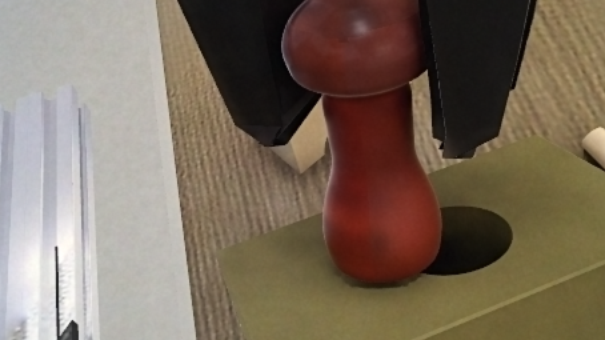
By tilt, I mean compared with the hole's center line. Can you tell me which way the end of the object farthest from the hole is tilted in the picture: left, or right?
Right
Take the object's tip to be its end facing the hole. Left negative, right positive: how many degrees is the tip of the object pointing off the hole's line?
-3.9°
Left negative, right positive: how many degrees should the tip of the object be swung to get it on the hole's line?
3.9°
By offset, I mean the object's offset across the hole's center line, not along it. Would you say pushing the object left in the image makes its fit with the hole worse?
Yes
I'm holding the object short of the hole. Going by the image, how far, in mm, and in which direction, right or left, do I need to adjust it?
14.4 mm, right
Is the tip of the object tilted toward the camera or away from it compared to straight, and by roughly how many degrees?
Away from the camera, 3.7°
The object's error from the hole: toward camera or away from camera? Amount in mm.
Toward camera, 3.0 mm.
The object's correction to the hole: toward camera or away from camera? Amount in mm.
Away from camera, 3.0 mm.
